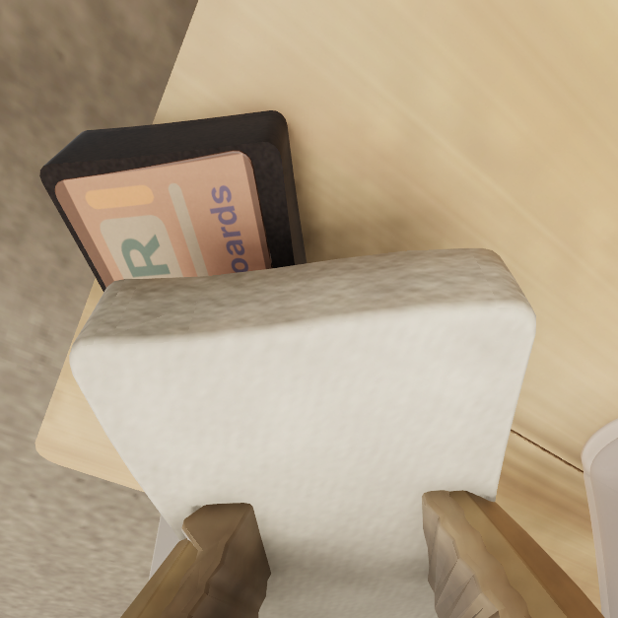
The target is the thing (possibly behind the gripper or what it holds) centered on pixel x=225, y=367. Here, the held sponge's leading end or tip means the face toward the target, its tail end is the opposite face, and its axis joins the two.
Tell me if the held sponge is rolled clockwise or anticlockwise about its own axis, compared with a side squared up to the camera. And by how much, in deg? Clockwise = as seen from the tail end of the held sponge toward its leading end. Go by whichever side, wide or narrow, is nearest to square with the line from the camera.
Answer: anticlockwise, 6°
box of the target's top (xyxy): [61, 150, 321, 479]
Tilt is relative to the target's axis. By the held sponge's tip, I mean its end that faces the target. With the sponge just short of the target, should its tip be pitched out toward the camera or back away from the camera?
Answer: Out toward the camera
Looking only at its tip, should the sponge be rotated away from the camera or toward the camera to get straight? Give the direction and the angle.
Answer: Toward the camera, 3°
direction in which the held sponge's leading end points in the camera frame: [-0.03, -0.68, 0.74]
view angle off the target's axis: 43°
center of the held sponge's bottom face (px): [330, 469]
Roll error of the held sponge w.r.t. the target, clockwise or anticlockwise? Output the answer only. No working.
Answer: anticlockwise
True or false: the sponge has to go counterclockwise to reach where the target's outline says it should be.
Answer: False.
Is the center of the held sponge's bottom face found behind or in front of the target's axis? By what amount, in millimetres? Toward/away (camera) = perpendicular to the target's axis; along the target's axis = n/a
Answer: in front, 9 mm
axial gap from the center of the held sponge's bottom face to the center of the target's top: 44 mm
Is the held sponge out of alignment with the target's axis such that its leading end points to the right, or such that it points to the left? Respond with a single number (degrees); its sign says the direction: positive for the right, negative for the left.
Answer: 0
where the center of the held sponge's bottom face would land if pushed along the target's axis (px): [329, 360]
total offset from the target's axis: 35 mm
